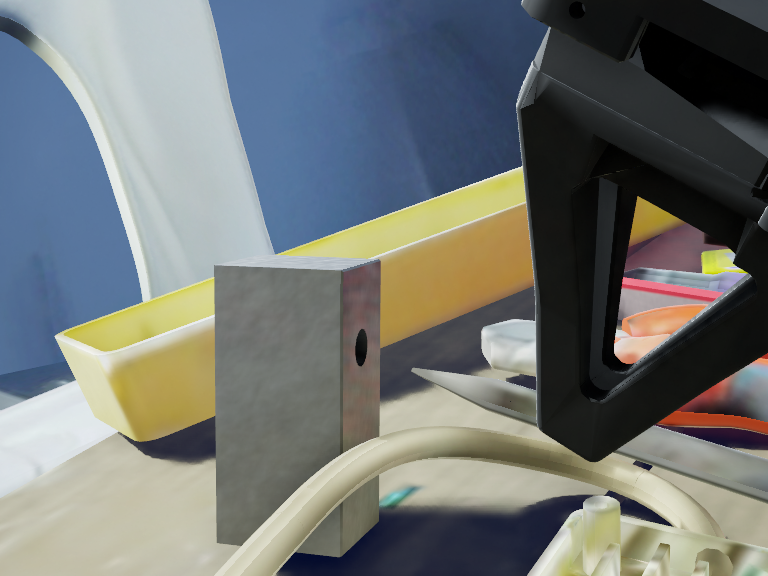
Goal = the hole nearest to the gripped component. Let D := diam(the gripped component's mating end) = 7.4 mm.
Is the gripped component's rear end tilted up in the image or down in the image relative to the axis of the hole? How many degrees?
Down, 12°

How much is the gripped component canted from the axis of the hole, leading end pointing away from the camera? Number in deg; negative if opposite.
7

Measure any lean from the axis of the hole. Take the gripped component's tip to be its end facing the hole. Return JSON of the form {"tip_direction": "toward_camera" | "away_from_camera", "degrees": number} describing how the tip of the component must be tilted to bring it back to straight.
{"tip_direction": "toward_camera", "degrees": 7}

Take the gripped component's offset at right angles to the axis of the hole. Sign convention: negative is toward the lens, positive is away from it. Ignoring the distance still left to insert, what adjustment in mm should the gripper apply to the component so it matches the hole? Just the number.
3

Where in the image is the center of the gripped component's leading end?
[412, 369]

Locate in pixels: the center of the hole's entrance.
[361, 347]

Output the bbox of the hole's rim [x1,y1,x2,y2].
[355, 328, 367, 366]

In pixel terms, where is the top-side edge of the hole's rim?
[362, 328]

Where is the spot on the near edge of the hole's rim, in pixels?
[355, 347]

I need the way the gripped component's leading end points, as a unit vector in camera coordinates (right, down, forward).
[-0.87, -0.25, 0.42]

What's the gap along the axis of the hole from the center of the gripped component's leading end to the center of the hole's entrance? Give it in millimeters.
13 mm

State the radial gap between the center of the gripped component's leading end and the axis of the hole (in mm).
5 mm

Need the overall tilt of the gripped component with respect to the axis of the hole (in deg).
14°
